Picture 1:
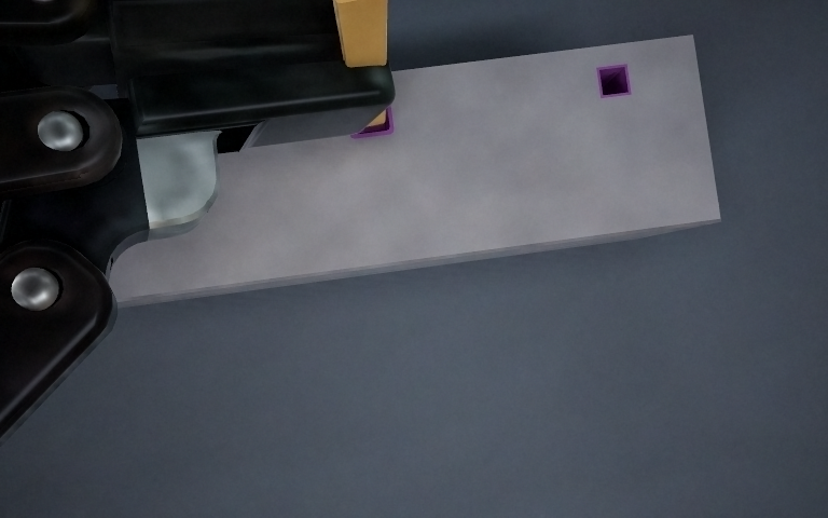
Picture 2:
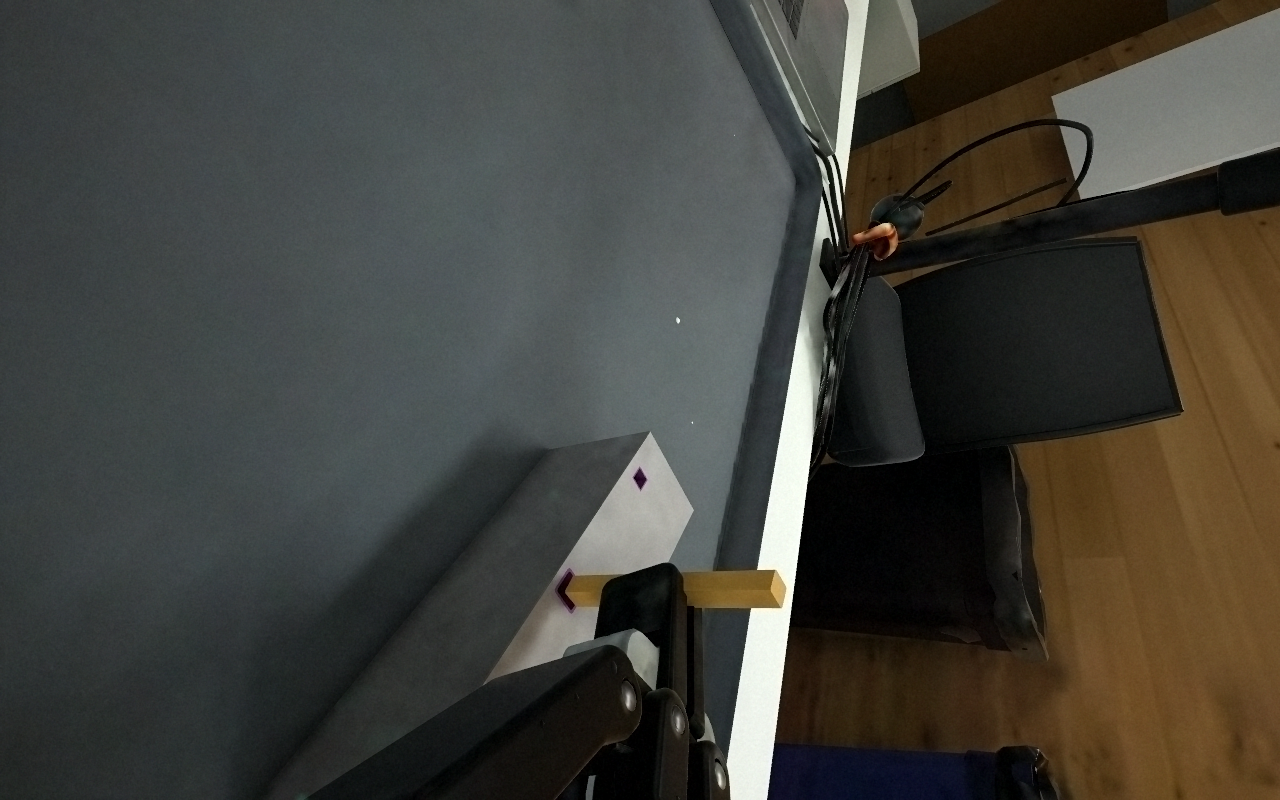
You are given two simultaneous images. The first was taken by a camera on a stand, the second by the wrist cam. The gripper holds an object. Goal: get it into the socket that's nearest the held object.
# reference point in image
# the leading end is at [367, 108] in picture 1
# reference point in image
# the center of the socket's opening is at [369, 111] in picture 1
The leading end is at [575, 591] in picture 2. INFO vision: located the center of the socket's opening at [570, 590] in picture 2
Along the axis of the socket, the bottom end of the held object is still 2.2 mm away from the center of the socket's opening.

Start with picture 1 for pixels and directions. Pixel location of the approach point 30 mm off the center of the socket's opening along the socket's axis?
[363, 65]

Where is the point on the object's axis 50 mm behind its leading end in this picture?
[359, 12]

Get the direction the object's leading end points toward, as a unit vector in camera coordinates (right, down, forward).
[-0.04, 0.04, 1.00]

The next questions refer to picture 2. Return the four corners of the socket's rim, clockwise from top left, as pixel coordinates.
[569, 570], [583, 590], [571, 611], [556, 590]

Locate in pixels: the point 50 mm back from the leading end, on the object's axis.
[730, 589]

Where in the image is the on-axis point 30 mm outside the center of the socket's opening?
[654, 590]

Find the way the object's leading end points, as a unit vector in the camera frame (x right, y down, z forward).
[-0.80, 0.18, 0.57]

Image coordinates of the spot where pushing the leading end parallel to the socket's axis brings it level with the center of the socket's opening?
[569, 591]

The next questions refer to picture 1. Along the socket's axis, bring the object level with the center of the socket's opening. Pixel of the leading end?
[367, 111]

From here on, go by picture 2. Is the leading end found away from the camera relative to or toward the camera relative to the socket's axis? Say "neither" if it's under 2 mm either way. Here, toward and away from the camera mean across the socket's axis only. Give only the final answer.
neither

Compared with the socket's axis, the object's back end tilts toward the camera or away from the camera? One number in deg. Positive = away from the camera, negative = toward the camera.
0

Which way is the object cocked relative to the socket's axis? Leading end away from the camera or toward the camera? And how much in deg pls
0 deg

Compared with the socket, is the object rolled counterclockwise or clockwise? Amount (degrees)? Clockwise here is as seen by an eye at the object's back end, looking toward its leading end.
counterclockwise, 5 deg

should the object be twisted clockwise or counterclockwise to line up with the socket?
clockwise

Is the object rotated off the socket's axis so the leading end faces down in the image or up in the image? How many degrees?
0 deg

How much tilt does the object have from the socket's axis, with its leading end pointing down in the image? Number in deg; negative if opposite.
0

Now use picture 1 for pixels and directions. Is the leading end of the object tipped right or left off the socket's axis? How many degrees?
left, 1 deg
